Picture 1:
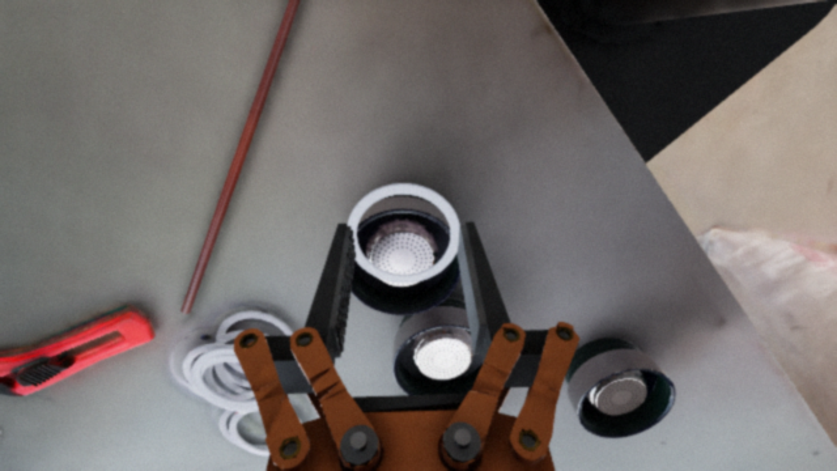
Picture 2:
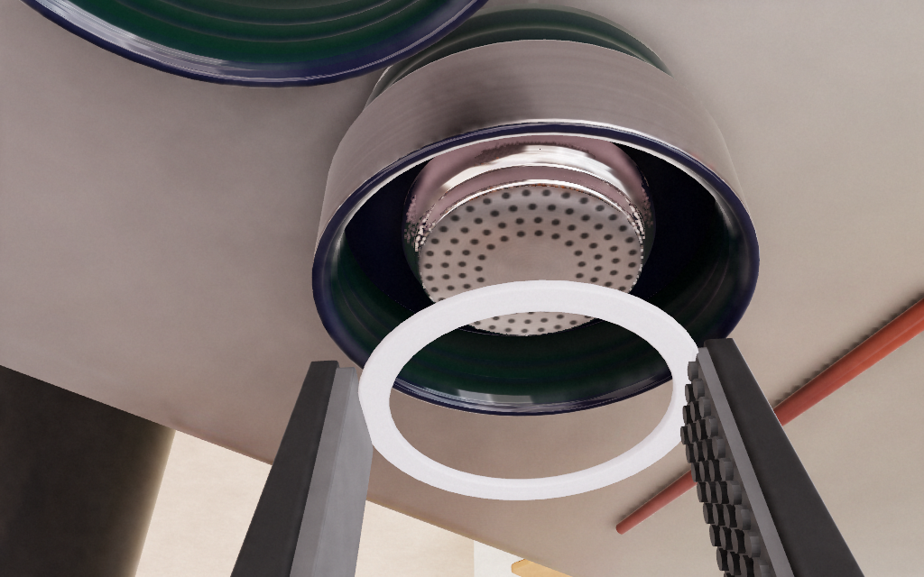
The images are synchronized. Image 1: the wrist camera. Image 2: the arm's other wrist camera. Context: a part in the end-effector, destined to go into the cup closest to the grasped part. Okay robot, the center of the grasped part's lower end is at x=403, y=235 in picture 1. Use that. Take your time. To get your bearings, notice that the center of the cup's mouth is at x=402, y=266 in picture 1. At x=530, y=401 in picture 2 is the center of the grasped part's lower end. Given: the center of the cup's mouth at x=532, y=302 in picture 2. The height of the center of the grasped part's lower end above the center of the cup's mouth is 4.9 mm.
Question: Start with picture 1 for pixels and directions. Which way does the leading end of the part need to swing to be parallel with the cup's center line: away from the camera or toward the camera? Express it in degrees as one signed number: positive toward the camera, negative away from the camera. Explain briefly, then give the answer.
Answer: If it were straight, the part would be seen about 25° from end-on
It's seen about 30° from end-on
Its rear end leans 30 - 25 = 5° away from the camera, so its leading end points toward the camera
Answer: -5

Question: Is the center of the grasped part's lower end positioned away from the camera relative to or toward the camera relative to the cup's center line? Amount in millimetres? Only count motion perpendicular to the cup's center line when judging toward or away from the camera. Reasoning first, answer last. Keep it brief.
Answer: Picture 1: leading end at x=403, y=235, cup at x=402, y=266
Picture 2: leading end at x=530, y=401, cup at x=532, y=302
Let g be the gap along the axis, d the offset away from picture 1's camera, and s the offset to the right in picture 1
s ≈ 1.1 mm
In picture 1 it looks -15.6 mm out along the axis: 0.5 g + 0.87 d = -15.6
In picture 2 it looks 17.1 mm out along the axis: 0.77 g - 0.64 d - 0.02 s = 17.1
Solving: g = 5.0 mm, d = -20.8 mm
Answer: Toward, 20.8 mm

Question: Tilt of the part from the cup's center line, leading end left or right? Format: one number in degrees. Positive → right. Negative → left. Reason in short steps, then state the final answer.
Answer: Leading end at x=403, y=235
10 mm back along its center line: x=403, y=245
If it were straight, that would be at x=404, y=244
The difference has a component of 0.5 px left
At about 2.02 px/mm, that's 0.5 / 2.02 = 0.2 mm
Its rear end leans asin(0.2 / 10) = 1° that way, so its leading end points right
Answer: +1

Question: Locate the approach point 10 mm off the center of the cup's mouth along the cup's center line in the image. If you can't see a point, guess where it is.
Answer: x=402, y=275

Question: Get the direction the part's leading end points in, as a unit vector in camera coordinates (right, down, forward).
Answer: [-0.02, -0.50, 0.87]

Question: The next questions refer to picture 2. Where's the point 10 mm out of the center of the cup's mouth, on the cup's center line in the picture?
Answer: x=535, y=354

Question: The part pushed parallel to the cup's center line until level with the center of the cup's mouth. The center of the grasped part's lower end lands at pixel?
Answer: x=528, y=378

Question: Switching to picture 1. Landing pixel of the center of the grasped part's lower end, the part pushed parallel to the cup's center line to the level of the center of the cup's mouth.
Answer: x=403, y=231
